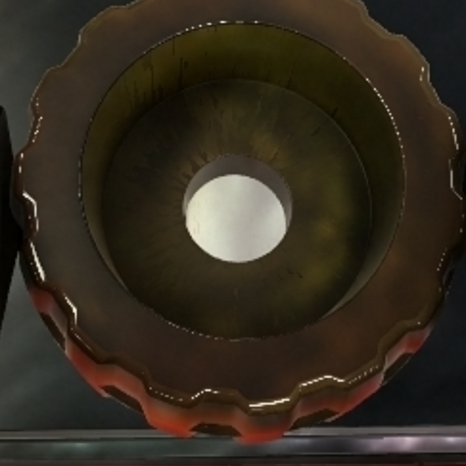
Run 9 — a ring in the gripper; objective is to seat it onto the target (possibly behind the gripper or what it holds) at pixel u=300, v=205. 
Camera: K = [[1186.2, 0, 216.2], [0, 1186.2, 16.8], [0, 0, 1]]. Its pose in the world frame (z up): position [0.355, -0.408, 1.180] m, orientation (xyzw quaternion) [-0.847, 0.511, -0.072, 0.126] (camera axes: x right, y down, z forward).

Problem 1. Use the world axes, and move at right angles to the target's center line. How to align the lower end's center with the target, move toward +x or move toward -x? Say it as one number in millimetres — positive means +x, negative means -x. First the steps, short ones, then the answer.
Move to the right ≈ 10.5 mm, along [0.47, -0.88, 0.00]
Move toward the bottom of the picture ≈ -4.2 mm, along [-0.88, -0.47, 0.00]
x: 10.5 × 0.47 + -4.2 × -0.88 = 8.6 mm
So: +8.6
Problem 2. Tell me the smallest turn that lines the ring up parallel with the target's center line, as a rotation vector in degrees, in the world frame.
[1, -5, 0]
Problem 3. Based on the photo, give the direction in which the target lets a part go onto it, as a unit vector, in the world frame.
[0.00, 0.00, -1.00]
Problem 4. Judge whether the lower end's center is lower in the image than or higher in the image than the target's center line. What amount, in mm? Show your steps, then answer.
Lower end at [234, 226], target at [300, 205]
Gap along the axis ≈ 8.7 mm
Pushed straight on, it lands at [234, 232]
Its miss has a component of 27.1 px toward the bottom of the picture
Scale that way ≈ 6.39 px/mm
Offset = 27.1 / 6.39 = 4.2 mm
So: 4.2 mm lower
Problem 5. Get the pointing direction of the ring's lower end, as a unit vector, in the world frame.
[-0.09, -0.02, -1.00]
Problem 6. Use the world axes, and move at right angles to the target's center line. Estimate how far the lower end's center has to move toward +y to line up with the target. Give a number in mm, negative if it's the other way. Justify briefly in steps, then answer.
Move to the right ≈ 10.5 mm, along [0.47, -0.88, 0.00]
Move toward the bottom of the picture ≈ -4.2 mm, along [-0.88, -0.47, 0.00]
y: 10.5 × -0.88 + -4.2 × -0.47 = -7.3 mm
So: -7.3
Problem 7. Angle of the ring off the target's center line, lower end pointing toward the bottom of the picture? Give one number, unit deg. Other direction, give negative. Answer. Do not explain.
+5
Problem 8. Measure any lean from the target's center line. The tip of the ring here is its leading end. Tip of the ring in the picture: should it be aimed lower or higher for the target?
higher
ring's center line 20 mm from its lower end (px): [239, 194]
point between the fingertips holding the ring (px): [247, 140]
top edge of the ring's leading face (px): [233, 34]
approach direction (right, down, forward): [0.01, 0.29, 0.96]
